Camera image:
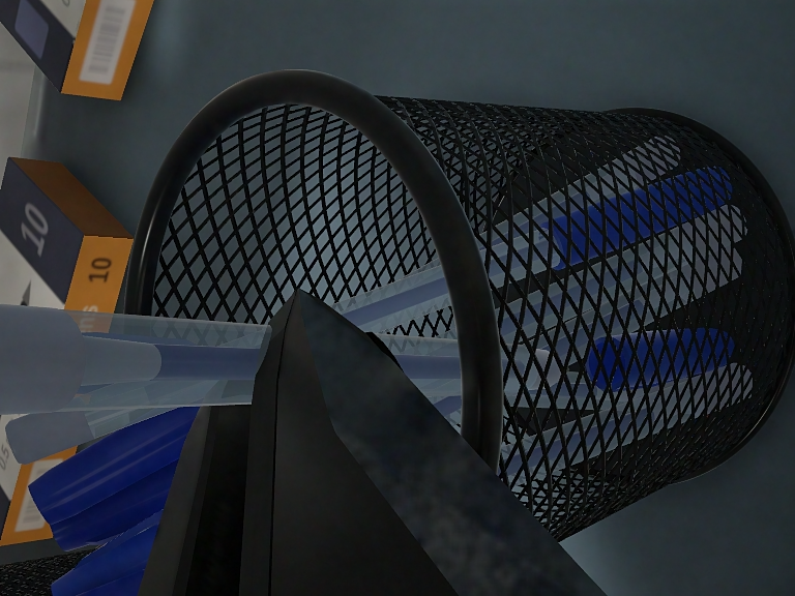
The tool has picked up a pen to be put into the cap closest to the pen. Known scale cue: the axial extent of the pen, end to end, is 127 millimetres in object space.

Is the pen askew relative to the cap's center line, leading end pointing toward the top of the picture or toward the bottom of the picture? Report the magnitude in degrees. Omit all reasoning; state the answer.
Down, 3°
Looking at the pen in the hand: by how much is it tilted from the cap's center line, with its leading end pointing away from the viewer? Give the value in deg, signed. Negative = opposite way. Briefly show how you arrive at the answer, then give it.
If it were straight, the pen would be seen about 37° from end-on
It's seen about 18° from end-on
Its back end leans 37 - 18 = 19° toward the viewer, so its leading end points away from the viewer
So: 19
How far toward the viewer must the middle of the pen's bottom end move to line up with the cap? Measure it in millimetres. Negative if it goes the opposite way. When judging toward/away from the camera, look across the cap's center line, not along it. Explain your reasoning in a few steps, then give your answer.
Leading end at [567, 369], cap at [606, 363]
Gap along the axis ≈ 2.8 mm
Pushed straight in, it lands at [577, 368]
Its miss has a component of 29.9 px away from the viewer
Scale that way ≈ 4.7 px/mm
Offset = 29.9 / 4.7 = 6.4 mm
So: 6.4
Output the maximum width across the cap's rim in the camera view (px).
43 px
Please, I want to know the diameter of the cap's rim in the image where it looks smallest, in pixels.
36 px
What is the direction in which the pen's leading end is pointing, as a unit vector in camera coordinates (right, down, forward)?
[0.48, 0.07, 0.88]
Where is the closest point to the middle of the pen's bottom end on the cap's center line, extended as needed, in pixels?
[597, 364]
